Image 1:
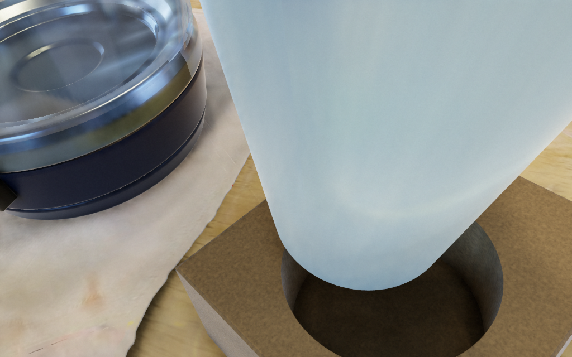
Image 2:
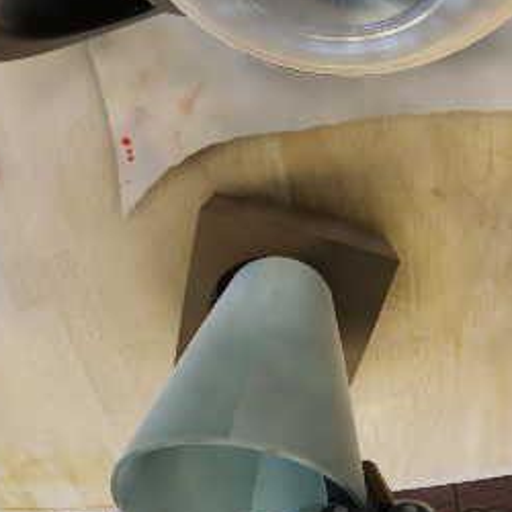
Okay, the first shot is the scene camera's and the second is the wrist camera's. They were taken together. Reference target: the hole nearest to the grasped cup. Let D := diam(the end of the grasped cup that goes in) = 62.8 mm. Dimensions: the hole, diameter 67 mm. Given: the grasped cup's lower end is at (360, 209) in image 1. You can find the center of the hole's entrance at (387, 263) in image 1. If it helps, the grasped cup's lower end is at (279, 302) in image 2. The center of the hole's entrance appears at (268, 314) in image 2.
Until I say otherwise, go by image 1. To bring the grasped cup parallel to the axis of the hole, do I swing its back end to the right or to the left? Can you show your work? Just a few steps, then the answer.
Leading end at (360, 209)
50 mm back along its center line: (384, 95)
If it were straight, that would be at (357, 75)
The difference has a component of 26.8 px to the right
At about 4.31 px/mm, that's 26.8 / 4.31 = 6.2 mm
Its back end leans asin(6.2 / 50) = 7° that way, so its leading end points to the left
So: left
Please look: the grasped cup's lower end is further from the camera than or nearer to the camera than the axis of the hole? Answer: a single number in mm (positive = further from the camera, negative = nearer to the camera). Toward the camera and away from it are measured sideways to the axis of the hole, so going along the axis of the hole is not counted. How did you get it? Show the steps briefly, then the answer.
Image 1: leading end at (360, 209), hole at (387, 263)
Image 2: leading end at (279, 302), hole at (268, 314)
Let g be the gap along the axis, d the offset away from image 1's camera, and s the offset to the right in image 1
s ≈ -8.7 mm
In image 1 it looks 15.9 mm out along the axis: 0.56 g + 0.83 d + 0.04 s = 15.9
In image 2 it looks -7.1 mm out along the axis: 0.43 g - 0.49 d + 0.75 s = -7.1
Solving: g = 11.9 mm, d = 11.6 mm
So: 11.6
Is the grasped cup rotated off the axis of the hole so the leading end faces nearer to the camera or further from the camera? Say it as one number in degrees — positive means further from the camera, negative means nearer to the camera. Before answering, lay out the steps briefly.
If it were straight, the grasped cup would be seen about 40° from end-on
It's seen about 33° from end-on
Its back end leans 40 - 33 = 7° nearer to the camera, so its leading end points further from the camera
So: 7
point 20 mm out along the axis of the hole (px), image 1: (389, 223)
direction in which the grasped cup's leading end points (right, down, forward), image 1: [0.01, 0.58, 0.81]
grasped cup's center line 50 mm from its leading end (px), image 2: (266, 365)
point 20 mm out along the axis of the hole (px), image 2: (265, 330)
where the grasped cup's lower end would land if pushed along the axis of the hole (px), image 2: (280, 293)
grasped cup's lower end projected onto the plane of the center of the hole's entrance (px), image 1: (360, 232)
